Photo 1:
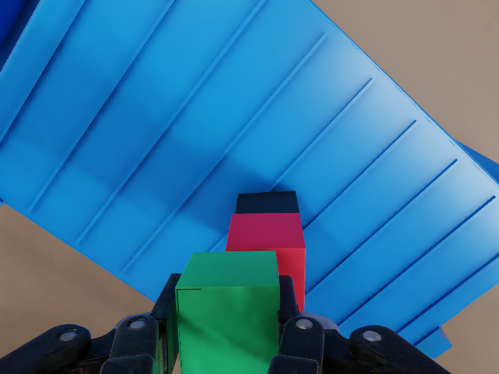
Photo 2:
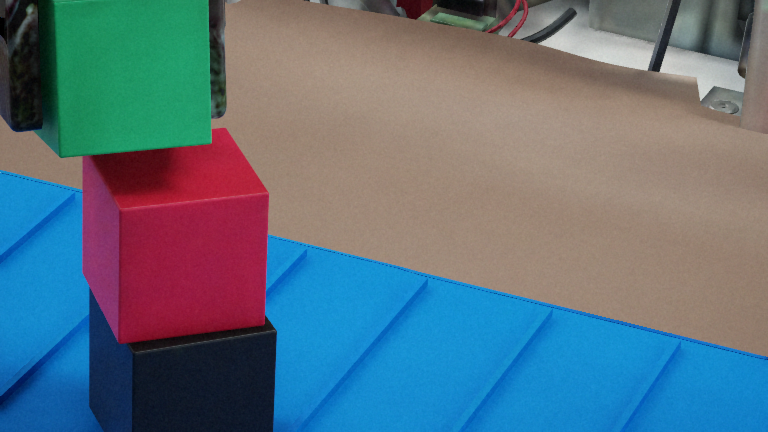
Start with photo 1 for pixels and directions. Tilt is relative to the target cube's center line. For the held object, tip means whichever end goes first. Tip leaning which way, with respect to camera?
Away from the camera.
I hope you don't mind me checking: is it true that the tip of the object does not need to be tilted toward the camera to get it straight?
No
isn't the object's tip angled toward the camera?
no
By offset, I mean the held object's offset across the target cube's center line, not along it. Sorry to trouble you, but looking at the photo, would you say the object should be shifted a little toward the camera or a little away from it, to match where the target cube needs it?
away
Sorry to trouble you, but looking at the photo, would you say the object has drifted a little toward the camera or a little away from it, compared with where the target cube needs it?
toward
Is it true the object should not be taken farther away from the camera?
No
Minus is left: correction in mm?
13 mm
